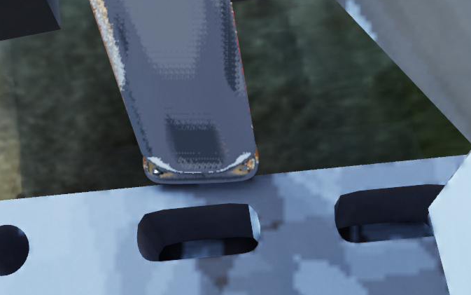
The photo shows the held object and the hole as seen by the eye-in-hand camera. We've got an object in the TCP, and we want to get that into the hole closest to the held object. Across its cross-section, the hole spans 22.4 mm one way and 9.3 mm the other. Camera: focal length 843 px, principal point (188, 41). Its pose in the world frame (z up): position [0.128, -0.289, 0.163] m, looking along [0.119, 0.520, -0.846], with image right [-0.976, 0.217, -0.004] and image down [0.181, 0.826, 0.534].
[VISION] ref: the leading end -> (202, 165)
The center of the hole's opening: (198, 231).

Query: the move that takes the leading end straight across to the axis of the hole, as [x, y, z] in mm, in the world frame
[2.4, 6.0, 9.9]

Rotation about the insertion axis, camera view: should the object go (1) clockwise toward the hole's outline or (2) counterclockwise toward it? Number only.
2

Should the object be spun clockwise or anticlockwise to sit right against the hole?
anticlockwise

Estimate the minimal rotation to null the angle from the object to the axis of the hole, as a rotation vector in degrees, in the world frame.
[0, 0, 1]

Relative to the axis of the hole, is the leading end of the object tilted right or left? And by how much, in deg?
left, 1°

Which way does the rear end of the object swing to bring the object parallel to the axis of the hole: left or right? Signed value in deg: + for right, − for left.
-1

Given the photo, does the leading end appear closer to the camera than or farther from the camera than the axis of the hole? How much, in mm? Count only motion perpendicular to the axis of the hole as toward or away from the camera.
farther, 10.8 mm

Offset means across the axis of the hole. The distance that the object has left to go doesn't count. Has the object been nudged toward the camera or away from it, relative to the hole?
Away from it

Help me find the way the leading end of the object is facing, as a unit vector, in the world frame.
[0.10, 0.84, -0.53]

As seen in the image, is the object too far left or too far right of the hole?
Too far right

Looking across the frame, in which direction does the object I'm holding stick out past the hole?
To the right.

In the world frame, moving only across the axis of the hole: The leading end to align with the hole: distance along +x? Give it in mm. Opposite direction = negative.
2.4

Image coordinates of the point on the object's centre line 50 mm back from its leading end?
(173, 52)

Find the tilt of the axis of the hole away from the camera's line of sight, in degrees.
14°

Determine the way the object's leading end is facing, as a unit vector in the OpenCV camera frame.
[0.09, 0.43, 0.90]

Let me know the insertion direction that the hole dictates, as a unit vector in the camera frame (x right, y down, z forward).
[0.10, 0.42, 0.90]

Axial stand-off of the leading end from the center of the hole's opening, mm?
Hard to tell from nearly end-on: about 0 to 14 mm. A side view would settle it.

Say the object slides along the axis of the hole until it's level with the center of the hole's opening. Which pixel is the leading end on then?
(203, 168)

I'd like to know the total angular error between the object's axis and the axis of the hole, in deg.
1°
